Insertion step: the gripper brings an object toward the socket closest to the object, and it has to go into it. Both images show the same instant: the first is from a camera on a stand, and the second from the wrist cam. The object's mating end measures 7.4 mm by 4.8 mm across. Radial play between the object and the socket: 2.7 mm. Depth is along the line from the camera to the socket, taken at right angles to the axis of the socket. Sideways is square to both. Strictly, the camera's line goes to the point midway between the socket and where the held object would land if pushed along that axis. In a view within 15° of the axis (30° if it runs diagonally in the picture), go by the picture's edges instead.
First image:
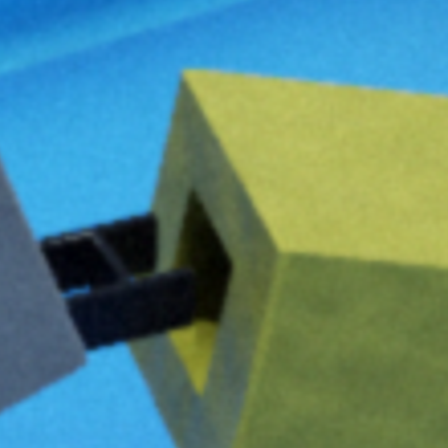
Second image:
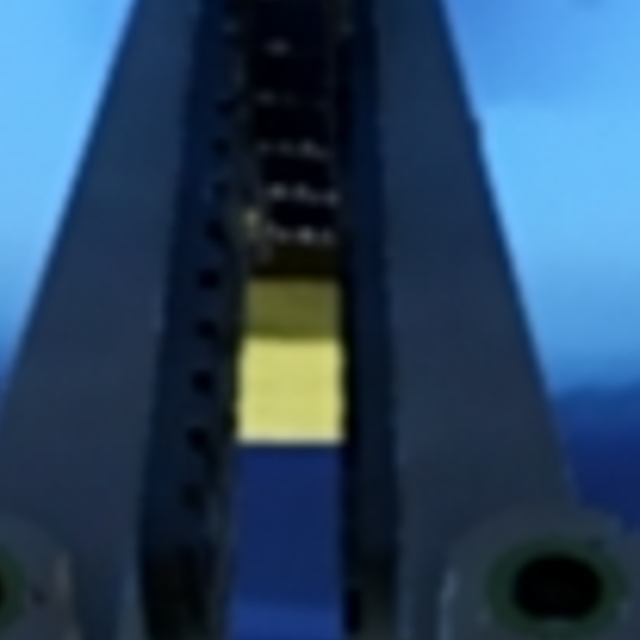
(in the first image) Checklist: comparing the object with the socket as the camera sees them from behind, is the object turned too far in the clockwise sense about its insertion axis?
Yes
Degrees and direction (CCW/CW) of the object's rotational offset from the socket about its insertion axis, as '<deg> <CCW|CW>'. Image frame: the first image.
10.6 CW
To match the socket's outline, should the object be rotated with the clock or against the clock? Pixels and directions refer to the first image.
against
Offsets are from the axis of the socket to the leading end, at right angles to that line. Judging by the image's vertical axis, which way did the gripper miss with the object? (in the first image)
Up
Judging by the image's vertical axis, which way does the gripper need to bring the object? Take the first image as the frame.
Down
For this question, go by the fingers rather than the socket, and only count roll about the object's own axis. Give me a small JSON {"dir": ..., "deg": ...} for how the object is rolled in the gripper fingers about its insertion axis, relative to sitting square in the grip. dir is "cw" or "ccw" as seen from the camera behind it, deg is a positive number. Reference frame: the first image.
{"dir": "cw", "deg": 9.1}
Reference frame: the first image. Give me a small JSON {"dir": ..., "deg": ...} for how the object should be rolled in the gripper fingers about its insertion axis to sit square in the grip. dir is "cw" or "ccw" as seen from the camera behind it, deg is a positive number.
{"dir": "ccw", "deg": 9.1}
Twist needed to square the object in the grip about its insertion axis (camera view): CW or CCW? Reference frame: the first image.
CCW
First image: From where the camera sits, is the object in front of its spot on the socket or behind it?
in front
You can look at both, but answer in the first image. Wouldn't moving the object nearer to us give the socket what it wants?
No
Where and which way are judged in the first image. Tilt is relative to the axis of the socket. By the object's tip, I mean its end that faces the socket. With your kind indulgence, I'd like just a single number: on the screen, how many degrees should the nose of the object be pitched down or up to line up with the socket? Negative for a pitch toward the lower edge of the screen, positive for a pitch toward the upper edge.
-18.4°
